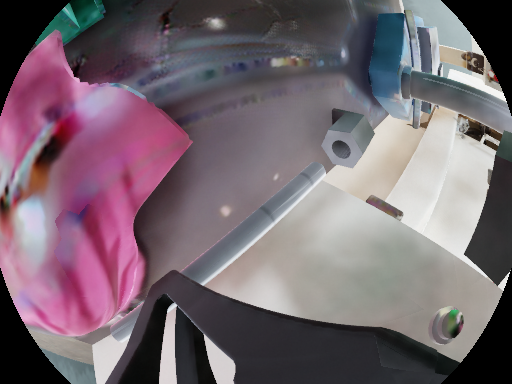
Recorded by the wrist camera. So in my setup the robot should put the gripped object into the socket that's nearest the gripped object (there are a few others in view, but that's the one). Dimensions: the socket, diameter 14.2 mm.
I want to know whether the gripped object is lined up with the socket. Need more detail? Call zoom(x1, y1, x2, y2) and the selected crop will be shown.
zoom(240, 70, 380, 210)
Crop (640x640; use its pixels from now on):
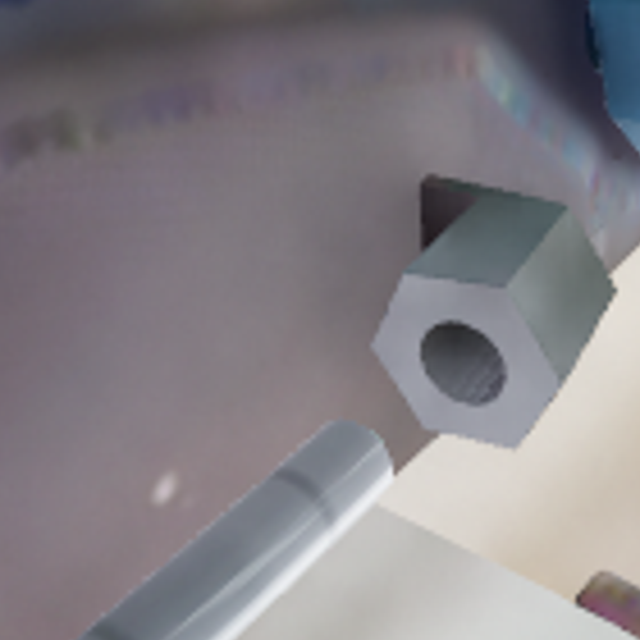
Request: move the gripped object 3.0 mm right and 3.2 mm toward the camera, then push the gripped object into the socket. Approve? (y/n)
No. That move goes the wrong way. Swing the gripped object's rear end 4° right, pivoting on its leading end. Shift the gripped object 3.0 mm right and 3.2 mm away from the camera. Then slide it straight in.
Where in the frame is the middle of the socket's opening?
(462, 364)
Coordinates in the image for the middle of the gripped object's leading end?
(359, 453)
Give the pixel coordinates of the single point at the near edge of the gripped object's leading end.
(377, 430)
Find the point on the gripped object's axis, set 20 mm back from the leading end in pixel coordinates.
(256, 548)
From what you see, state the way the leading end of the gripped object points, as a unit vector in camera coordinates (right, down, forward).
[0.73, -0.58, 0.35]
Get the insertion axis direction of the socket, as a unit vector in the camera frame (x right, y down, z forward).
[0.68, -0.63, 0.38]
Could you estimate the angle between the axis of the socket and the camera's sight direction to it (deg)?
40°
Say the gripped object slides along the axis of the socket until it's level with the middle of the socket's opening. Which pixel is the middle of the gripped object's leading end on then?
(456, 338)
